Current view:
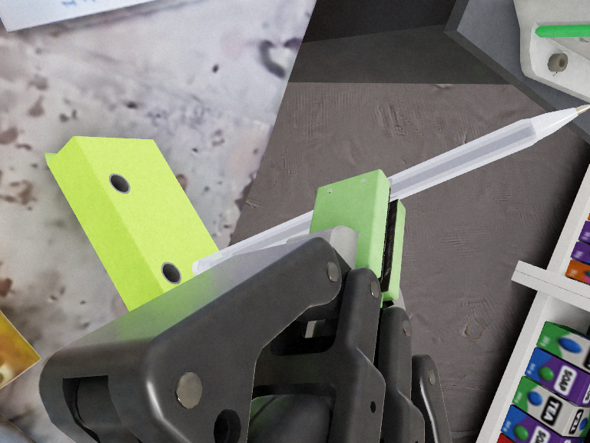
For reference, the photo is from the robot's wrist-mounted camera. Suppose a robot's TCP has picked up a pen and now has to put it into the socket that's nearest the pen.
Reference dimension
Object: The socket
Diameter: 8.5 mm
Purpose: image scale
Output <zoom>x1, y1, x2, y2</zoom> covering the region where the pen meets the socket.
<zoom>160, 220, 300, 360</zoom>
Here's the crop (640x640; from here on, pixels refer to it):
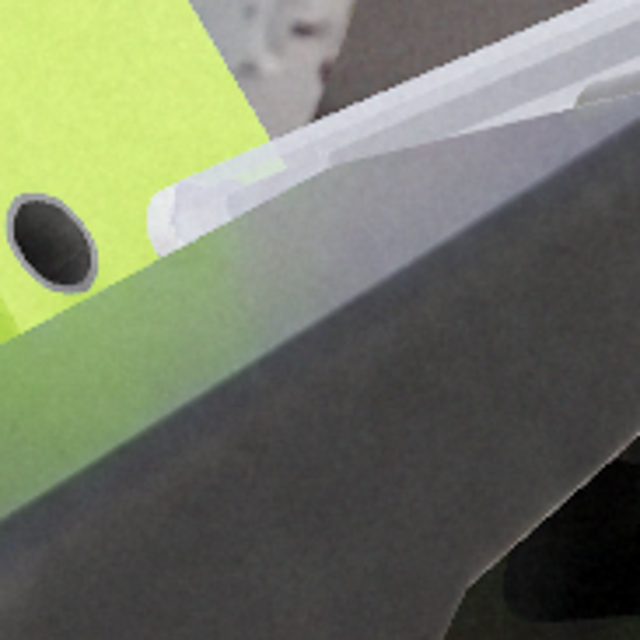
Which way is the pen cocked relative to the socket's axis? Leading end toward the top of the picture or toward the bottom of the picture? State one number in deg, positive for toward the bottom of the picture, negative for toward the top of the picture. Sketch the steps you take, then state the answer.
Leading end at (173, 234)
30 mm back along its center line: (459, 113)
If it were straight, that would be at (424, 49)
The difference has a component of 71.9 px toward the bottom of the picture
At about 12.67 px/mm, that's 71.9 / 12.67 = 5.7 mm
Its rear end leans asin(5.7 / 30) = 11° that way, so its leading end points toward the top of the picture
Answer: -11
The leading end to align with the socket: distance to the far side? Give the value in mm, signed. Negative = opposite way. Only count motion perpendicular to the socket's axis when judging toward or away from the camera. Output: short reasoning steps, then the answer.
Leading end at (173, 234), socket at (52, 242)
Gap along the axis ≈ 13.6 mm
Pushed straight in, it lands at (69, 311)
Its miss has a component of 27.7 px to the near side
Scale that way ≈ 7.49 px/mm
Offset = 27.7 / 7.49 = 3.7 mm
Answer: +3.7
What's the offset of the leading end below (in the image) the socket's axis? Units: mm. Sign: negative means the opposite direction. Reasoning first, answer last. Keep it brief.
Leading end at (173, 234), socket at (52, 242)
Gap along the axis ≈ 13.6 mm
Pushed straight in, it lands at (69, 311)
Its miss has a component of 65.0 px toward the bottom of the picture
Scale that way ≈ 11.44 px/mm
Offset = 65.0 / 11.44 = 5.7 mm
Answer: +5.7
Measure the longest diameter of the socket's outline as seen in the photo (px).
100
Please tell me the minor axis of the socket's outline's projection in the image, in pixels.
63
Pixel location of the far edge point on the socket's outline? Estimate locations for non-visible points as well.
(78, 224)
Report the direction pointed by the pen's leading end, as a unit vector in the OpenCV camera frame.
[-0.84, 0.36, 0.42]
